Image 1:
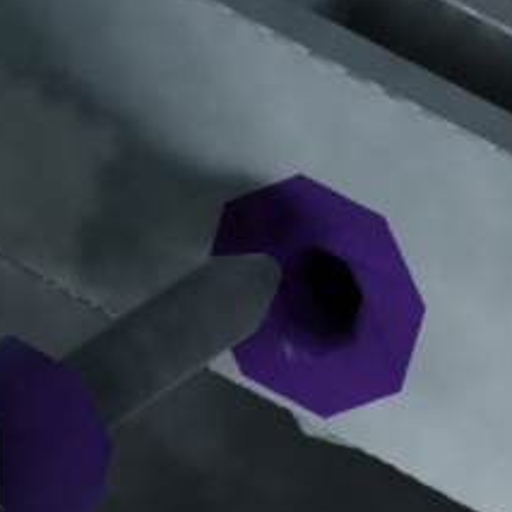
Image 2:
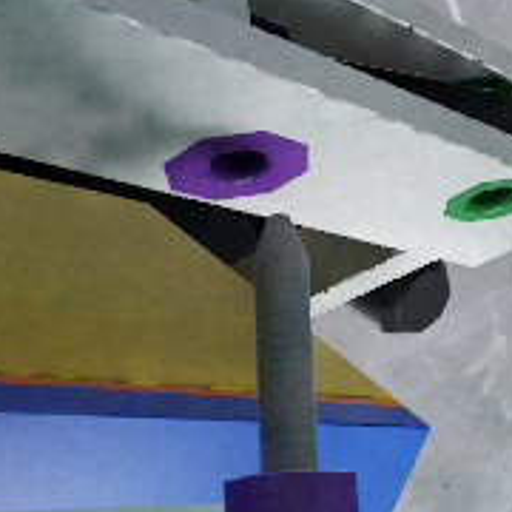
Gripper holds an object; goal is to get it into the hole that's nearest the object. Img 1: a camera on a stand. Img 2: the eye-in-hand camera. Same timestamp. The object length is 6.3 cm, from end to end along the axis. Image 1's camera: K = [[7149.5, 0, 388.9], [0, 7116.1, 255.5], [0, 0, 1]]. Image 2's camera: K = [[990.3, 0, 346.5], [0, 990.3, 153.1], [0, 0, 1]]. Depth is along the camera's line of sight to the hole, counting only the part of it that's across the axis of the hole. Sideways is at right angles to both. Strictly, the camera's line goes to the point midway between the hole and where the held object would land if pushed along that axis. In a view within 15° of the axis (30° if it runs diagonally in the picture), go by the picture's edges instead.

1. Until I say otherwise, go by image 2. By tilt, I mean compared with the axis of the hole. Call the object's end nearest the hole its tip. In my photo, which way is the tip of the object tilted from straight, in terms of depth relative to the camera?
Toward the camera

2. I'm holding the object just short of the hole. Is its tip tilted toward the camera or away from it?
Toward the camera.

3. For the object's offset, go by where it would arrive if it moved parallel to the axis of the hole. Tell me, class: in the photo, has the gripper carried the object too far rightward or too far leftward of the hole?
It has carried it too far rightward.

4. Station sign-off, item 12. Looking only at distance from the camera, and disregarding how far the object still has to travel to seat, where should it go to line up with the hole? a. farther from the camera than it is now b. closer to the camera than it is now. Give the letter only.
a

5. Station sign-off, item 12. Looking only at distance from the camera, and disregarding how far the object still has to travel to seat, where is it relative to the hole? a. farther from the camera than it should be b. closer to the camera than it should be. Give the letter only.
b

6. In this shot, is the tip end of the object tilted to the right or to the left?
It's tilted to the right.

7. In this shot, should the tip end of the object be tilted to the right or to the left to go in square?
It should be tilted to the left.
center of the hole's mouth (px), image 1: (312, 296)
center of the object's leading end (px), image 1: (268, 269)
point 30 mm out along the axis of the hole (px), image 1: (88, 437)
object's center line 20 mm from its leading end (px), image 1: (101, 382)
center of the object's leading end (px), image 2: (278, 215)
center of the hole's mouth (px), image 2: (238, 167)
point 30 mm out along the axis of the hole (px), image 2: (272, 419)
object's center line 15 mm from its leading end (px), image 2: (284, 348)
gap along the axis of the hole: 9 mm
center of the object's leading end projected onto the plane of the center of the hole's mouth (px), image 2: (268, 148)
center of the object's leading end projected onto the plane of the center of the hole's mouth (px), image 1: (330, 231)

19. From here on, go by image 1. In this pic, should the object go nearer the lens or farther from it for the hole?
Farther

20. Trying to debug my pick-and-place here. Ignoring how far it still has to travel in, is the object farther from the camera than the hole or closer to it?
Closer

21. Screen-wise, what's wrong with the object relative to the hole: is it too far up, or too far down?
It's too far up on the screen.

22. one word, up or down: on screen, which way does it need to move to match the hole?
down
